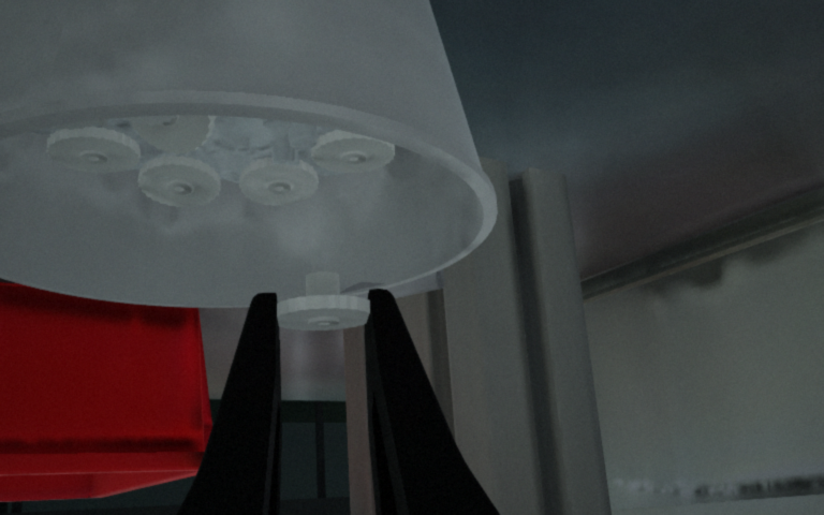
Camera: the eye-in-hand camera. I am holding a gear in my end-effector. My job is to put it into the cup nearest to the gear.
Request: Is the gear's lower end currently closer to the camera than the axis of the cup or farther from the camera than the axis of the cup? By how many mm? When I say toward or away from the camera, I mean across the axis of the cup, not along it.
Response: Closer, 10.8 mm
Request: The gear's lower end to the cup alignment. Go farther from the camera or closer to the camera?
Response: Farther
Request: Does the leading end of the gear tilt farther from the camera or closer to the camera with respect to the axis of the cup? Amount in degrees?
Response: Closer, 1°
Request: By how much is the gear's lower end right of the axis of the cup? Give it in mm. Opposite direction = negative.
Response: 16.0
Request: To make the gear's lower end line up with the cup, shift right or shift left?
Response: Left
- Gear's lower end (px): [322, 276]
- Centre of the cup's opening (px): [222, 238]
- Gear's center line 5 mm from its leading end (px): [323, 307]
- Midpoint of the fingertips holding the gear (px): [322, 307]
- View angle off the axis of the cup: 71°
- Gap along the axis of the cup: 10.1 mm
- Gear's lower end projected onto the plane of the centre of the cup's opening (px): [320, 215]
